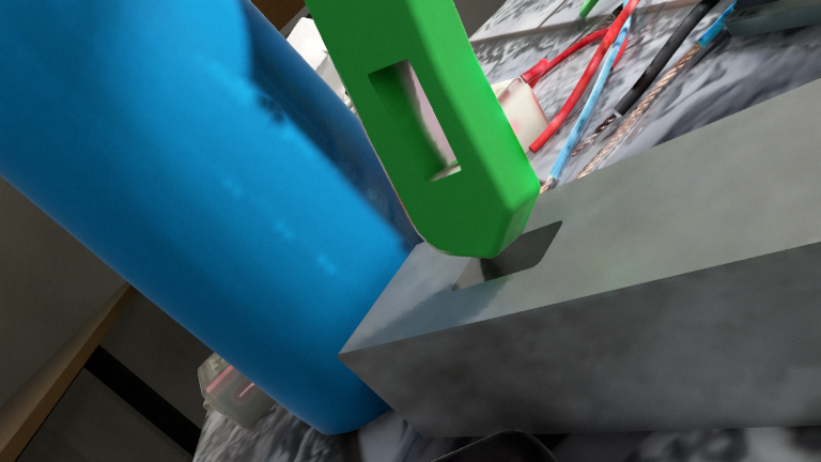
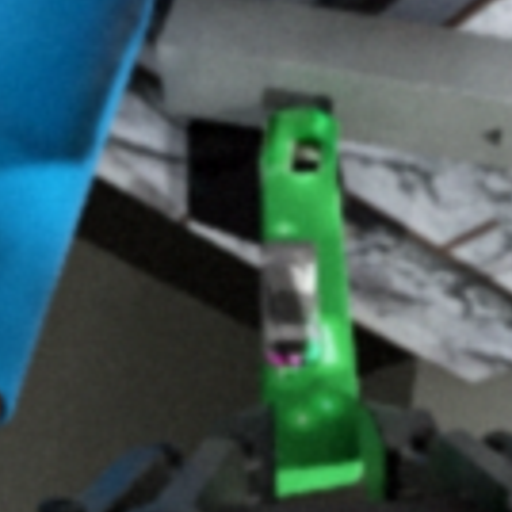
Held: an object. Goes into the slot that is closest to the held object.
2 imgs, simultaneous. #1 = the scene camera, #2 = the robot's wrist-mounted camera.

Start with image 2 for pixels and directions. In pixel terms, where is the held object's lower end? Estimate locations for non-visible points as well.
(300, 118)
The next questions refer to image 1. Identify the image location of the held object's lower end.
(491, 248)
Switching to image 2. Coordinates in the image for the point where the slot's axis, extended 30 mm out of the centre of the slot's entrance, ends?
(278, 168)
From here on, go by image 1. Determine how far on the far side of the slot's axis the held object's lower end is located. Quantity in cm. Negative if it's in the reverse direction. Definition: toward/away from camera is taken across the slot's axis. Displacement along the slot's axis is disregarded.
-0.39
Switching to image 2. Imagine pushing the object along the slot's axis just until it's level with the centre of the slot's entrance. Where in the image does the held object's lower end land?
(302, 109)
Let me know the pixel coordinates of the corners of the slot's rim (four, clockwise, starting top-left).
(258, 85), (332, 97), (331, 119), (258, 107)
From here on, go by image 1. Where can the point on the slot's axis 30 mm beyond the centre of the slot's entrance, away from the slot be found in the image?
(395, 143)
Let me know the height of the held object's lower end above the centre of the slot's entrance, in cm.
0.45 cm
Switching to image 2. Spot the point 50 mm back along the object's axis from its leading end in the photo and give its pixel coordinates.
(301, 210)
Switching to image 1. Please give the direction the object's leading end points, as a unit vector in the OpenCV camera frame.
[0.42, 0.87, 0.24]
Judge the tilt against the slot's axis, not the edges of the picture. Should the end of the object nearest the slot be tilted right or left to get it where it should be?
right
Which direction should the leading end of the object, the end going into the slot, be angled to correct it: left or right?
right
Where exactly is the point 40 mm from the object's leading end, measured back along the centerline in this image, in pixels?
(397, 44)
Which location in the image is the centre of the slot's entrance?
(504, 257)
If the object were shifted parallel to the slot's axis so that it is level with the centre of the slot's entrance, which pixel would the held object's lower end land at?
(507, 265)
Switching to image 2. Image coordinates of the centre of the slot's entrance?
(295, 102)
